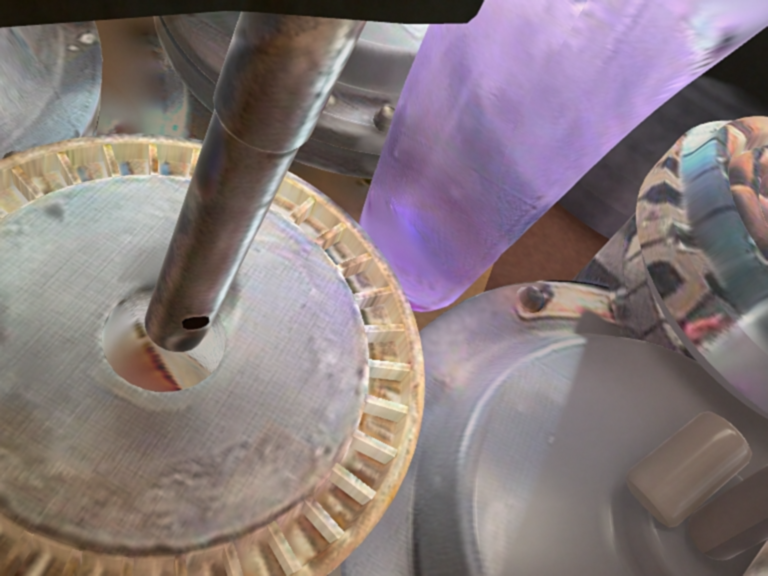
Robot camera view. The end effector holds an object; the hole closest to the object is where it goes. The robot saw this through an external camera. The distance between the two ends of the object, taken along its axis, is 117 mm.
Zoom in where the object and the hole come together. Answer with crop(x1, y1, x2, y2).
crop(60, 180, 360, 480)
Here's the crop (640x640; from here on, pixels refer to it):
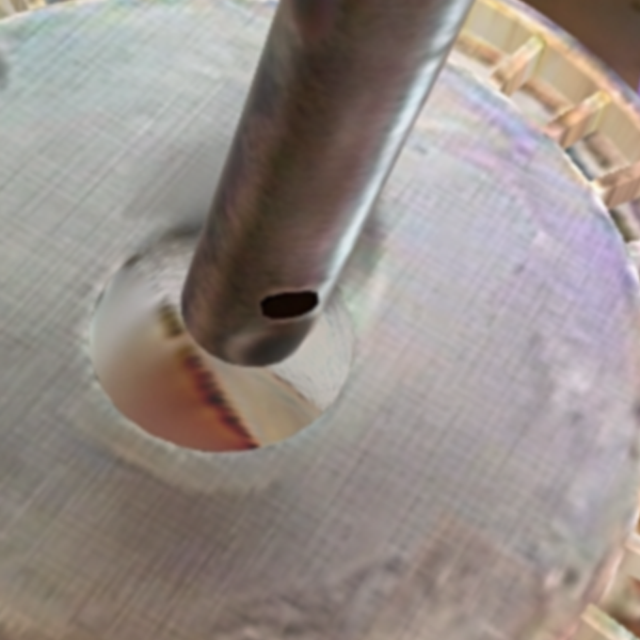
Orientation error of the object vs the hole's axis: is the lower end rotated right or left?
left
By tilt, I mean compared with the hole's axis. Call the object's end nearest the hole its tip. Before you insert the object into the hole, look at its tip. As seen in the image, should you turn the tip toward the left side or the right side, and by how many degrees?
The right side, 7 degrees
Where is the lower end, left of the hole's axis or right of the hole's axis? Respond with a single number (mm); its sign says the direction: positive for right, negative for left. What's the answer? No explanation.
2.0
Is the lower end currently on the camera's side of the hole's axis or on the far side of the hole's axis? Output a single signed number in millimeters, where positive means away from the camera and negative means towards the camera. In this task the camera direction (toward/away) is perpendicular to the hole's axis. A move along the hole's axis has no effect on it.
0.3
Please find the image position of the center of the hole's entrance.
[225, 335]
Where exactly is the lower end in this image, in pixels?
[248, 309]
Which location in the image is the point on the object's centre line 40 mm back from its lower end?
[338, 90]
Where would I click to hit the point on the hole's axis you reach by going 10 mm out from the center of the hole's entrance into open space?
[230, 289]
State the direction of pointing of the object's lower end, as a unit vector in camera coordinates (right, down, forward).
[-0.41, 0.51, 0.76]
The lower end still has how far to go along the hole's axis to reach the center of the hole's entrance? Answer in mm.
5.6 mm
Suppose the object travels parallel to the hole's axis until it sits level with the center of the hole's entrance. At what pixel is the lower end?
[245, 334]
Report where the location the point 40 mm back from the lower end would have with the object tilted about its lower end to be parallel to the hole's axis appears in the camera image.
[279, 77]
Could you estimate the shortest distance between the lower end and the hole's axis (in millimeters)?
2.0 mm
